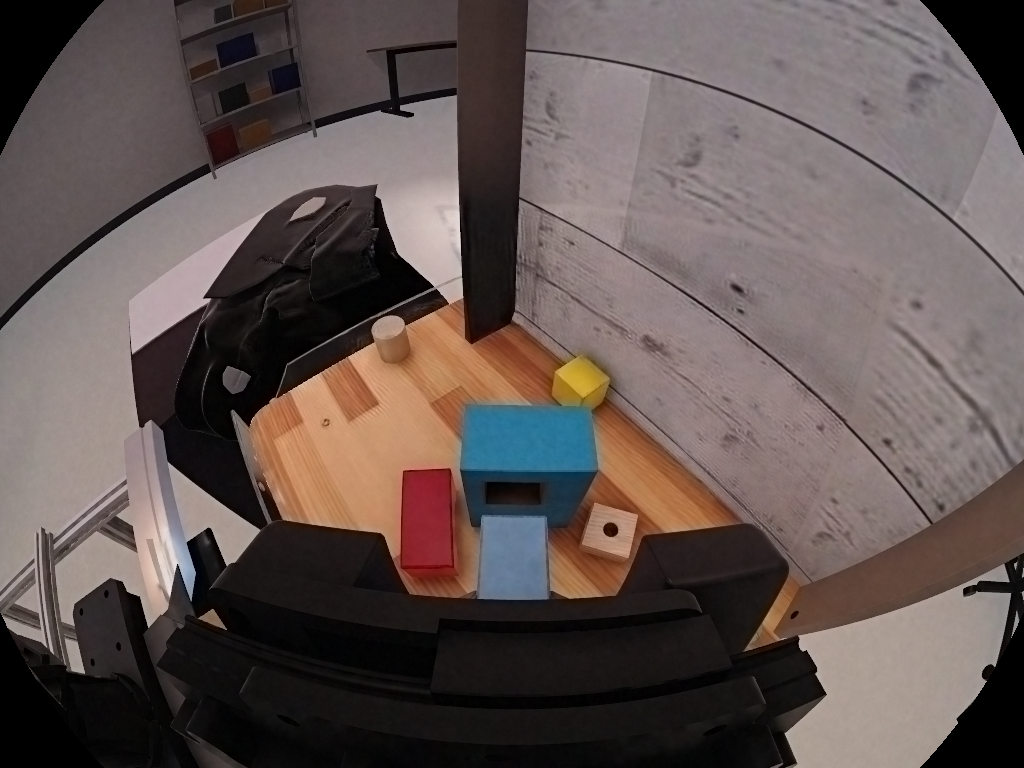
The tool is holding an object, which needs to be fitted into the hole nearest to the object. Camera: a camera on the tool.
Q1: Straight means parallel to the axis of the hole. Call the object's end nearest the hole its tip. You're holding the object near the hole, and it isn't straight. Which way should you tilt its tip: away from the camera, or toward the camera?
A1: toward
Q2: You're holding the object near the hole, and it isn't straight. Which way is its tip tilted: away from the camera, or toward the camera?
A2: away
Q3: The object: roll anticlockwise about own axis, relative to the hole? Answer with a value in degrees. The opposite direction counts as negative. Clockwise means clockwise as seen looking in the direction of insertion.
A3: 1
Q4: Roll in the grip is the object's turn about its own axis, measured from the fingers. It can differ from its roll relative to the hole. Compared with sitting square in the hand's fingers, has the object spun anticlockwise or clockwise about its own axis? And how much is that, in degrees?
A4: Clockwise, 1°
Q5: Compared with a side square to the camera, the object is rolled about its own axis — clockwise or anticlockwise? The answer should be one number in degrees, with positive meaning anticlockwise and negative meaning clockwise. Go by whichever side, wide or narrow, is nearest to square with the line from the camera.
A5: -1
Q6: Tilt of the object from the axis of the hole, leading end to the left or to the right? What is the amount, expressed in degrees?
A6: 0°
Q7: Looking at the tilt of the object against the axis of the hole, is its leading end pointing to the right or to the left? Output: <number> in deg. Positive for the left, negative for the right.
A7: 0
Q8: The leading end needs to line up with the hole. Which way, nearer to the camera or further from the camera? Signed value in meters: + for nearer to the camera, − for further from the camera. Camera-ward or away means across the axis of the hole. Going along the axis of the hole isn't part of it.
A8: -0.0067
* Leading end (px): (513, 529)
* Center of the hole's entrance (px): (514, 494)
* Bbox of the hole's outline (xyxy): [484, 481, 546, 504]
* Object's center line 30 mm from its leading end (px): (513, 591)
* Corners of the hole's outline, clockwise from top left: (484, 481), (546, 482), (540, 504), (485, 503)
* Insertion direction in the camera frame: [0.00, -0.79, 0.62]
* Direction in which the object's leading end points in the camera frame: [0.01, -0.63, 0.77]
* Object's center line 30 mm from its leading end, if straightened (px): (513, 595)
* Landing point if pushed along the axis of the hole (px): (513, 488)
